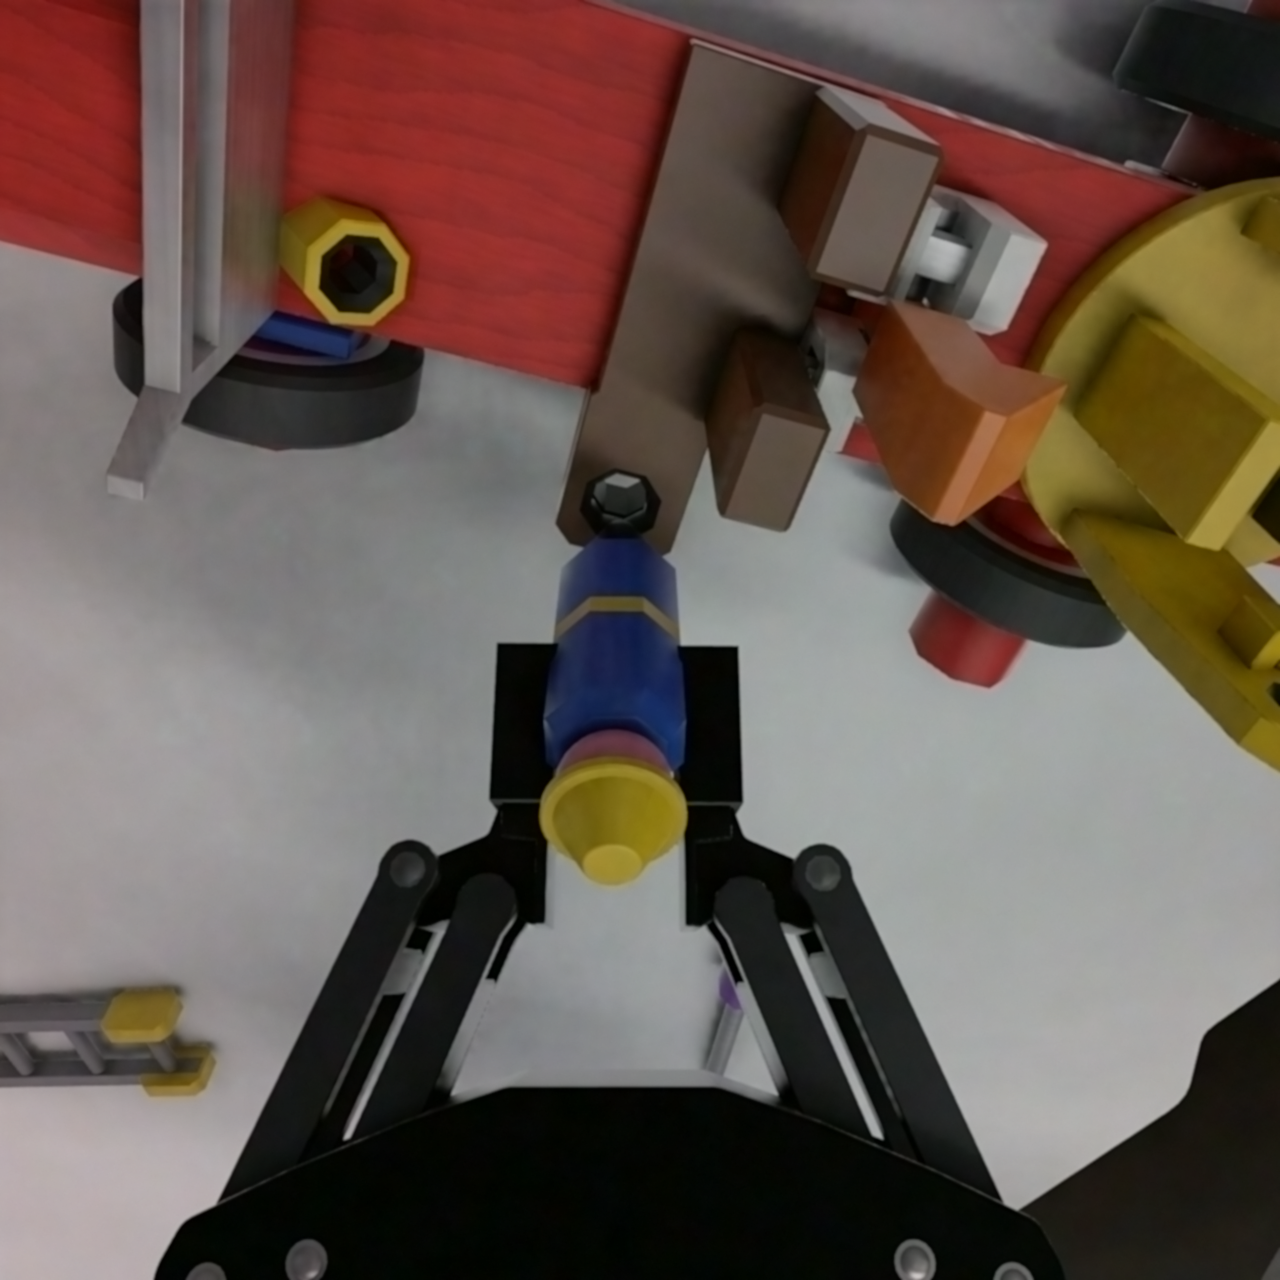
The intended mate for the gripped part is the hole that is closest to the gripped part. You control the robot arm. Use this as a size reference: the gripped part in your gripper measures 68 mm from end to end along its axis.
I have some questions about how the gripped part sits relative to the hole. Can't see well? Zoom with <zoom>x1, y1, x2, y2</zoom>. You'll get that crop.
<zoom>490, 460, 750, 720</zoom>
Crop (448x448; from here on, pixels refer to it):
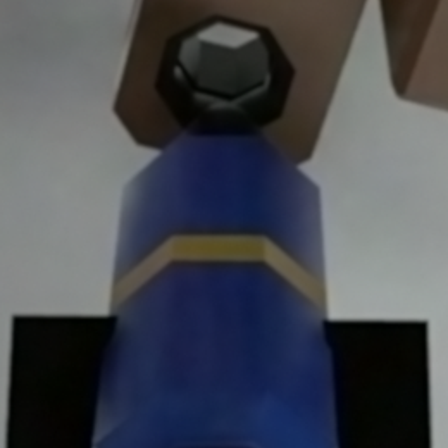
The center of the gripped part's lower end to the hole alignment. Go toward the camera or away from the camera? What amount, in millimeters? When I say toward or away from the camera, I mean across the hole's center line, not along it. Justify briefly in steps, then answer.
Leading end at (223, 124), hole at (224, 79)
Gap along the axis ≈ 2.4 mm
Pushed straight in, it lands at (224, 111)
Its miss has a component of 31.8 px away from the camera
Scale that way ≈ 9.83 px/mm
Offset = 31.8 / 9.83 = 3.2 mm
Answer: Toward, 3.2 mm
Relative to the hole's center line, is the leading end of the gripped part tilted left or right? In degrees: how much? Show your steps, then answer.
Leading end at (223, 124)
30 mm back along its center line: (219, 318)
If it were straight, that would be at (217, 319)
The difference has a component of 1.4 px right
At about 13.24 px/mm, that's 1.4 / 13.24 = 0.1 mm
Its rear end leans asin(0.1 / 30) = 0° that way
Answer: 0 degrees
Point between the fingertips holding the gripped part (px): (220, 337)
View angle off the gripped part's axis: 29 degrees
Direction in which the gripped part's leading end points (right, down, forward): [0.00, -0.58, 0.82]
